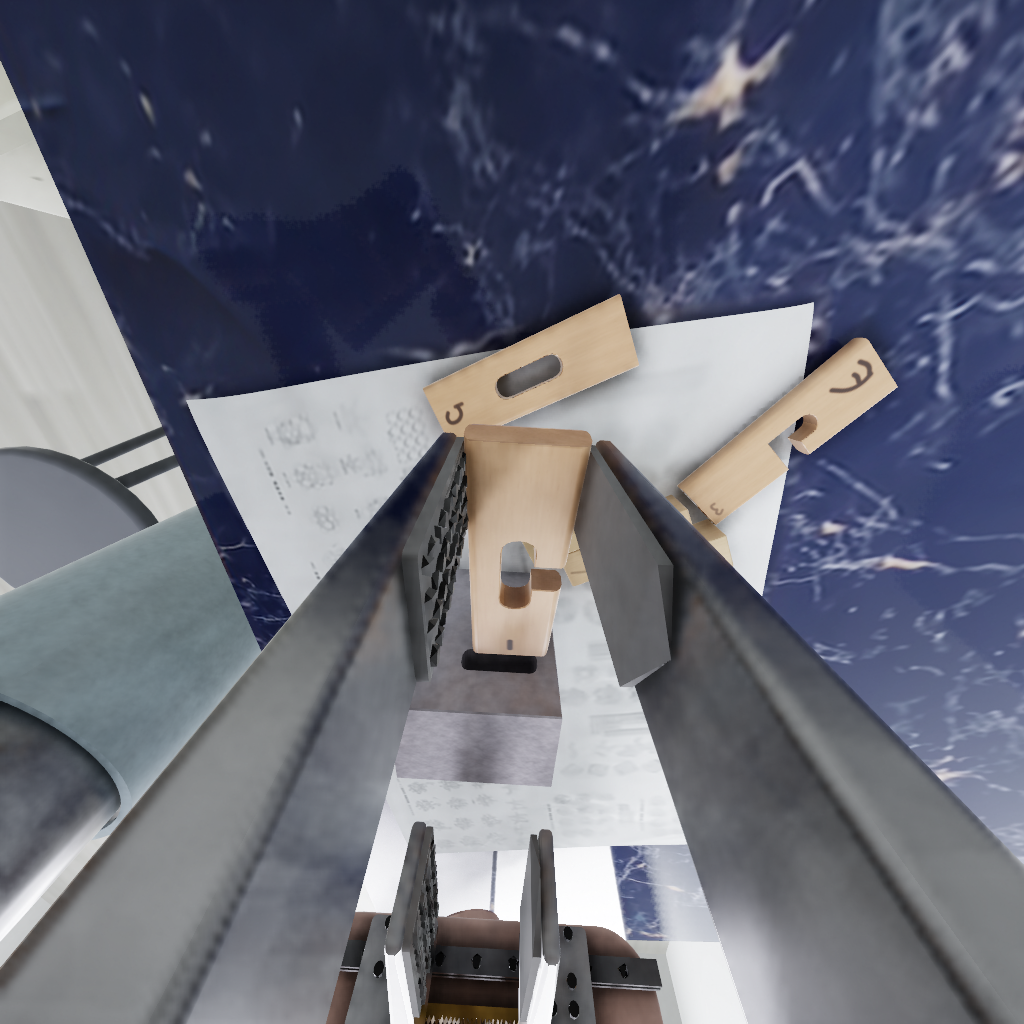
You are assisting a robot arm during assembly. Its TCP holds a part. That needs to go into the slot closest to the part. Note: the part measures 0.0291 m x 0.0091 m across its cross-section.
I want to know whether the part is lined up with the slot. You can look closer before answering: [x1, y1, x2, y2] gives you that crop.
[240, 330, 690, 780]
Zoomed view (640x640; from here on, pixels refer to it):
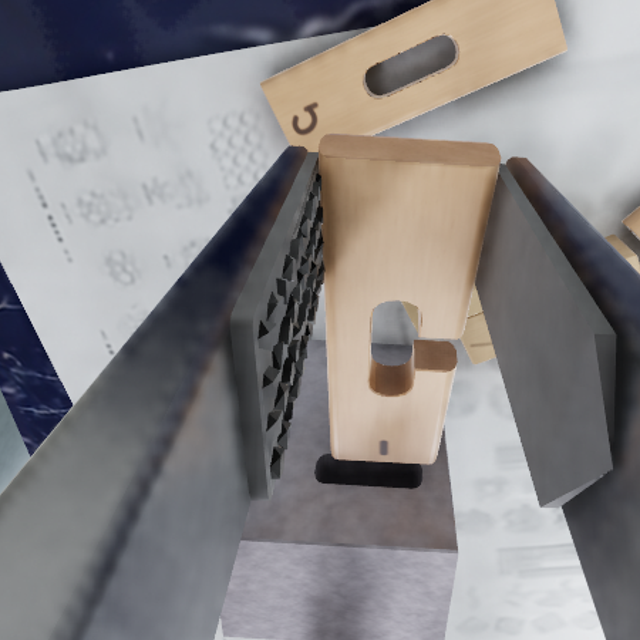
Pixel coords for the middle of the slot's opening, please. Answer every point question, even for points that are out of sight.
x=368, y=470
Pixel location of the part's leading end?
x=384, y=447
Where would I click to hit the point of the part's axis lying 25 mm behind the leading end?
x=388, y=392
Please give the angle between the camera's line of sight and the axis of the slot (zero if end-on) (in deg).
43
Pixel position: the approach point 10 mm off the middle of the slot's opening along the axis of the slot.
x=370, y=444
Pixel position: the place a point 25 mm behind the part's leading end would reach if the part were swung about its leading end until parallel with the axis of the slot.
x=389, y=373
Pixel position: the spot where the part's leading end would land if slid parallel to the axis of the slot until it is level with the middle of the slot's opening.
x=382, y=477
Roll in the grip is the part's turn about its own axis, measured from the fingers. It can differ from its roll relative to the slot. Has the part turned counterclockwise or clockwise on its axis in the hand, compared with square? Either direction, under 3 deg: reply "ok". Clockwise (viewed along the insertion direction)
ok
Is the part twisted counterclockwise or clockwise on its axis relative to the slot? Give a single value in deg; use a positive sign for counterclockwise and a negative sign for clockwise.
1
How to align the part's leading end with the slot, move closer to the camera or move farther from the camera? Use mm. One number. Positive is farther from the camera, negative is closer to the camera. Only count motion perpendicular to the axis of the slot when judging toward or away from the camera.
2
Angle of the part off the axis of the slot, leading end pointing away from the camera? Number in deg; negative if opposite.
15
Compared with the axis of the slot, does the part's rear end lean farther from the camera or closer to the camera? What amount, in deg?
15 deg closer
